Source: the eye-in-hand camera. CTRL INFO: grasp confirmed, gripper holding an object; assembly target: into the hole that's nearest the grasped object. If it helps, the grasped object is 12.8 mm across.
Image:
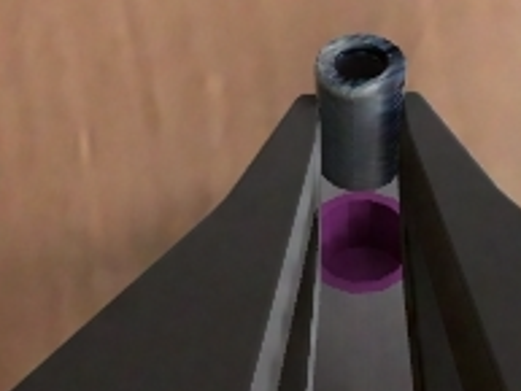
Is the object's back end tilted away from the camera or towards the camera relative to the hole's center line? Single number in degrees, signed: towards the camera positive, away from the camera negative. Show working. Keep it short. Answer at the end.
If it were straight, the object would be seen about 46° from end-on
It's seen about 43° from end-on
Its back end leans 46 - 43 = 3° towards the camera, so its leading end points away from the camera
Answer: 3
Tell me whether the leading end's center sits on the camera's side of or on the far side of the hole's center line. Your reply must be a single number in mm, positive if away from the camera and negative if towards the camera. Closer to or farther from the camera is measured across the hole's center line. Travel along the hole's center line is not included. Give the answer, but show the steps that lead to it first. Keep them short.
Leading end at [360, 159], hole at [361, 238]
Gap along the axis ≈ 20.4 mm
Pushed straight in, it lands at [359, 258]
Its miss has a component of 20.1 px towards the camera
Scale that way ≈ 5.28 px/mm
Offset = 20.1 / 5.28 = 3.8 mm
Answer: -3.8
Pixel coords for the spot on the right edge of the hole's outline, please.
[411, 238]
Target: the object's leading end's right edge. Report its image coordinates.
[403, 159]
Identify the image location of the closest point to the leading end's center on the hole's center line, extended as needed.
[362, 140]
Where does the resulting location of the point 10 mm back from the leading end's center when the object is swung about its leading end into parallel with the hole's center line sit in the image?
[360, 105]
